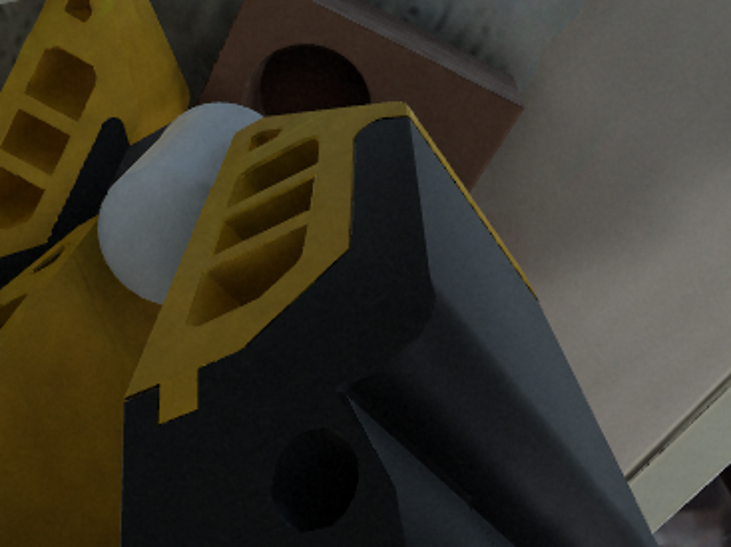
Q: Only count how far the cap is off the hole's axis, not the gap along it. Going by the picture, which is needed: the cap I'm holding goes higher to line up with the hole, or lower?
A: higher
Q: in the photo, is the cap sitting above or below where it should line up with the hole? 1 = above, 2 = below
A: 2
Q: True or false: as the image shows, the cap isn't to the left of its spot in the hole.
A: False
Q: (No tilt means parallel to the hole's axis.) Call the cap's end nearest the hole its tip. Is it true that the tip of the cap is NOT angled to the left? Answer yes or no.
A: yes
